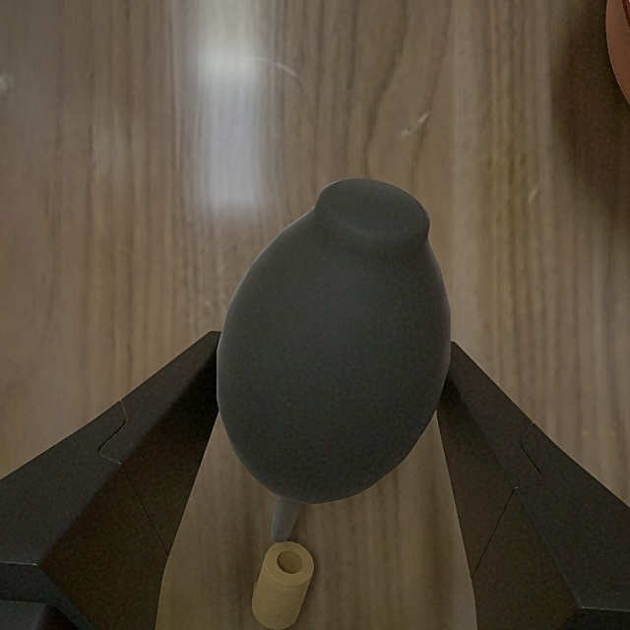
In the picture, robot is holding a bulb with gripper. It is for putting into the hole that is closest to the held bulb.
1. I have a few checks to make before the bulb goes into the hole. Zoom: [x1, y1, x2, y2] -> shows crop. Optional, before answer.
[190, 440, 340, 590]
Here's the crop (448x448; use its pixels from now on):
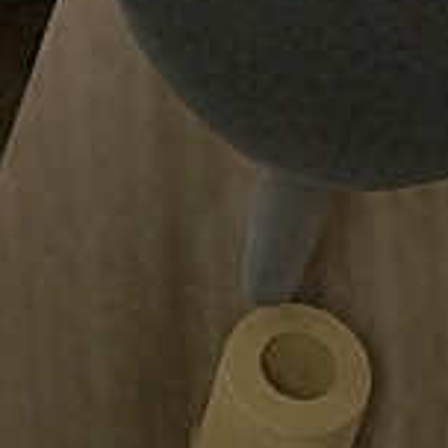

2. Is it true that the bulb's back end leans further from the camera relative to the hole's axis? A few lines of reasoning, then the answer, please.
If it were straight, the bulb would be seen about 42° from end-on
It's seen about 26° from end-on
Its back end leans 42 - 26 = 16° nearer to the camera, so its leading end points further from the camera
So: No
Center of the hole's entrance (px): (298, 365)
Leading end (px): (268, 283)
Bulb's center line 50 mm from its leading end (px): (333, 49)
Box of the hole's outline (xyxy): [259, 331, 337, 400]
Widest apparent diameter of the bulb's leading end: 57 px
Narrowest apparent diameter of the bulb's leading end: 54 px
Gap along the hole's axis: 11.7 mm
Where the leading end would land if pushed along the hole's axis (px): (248, 350)
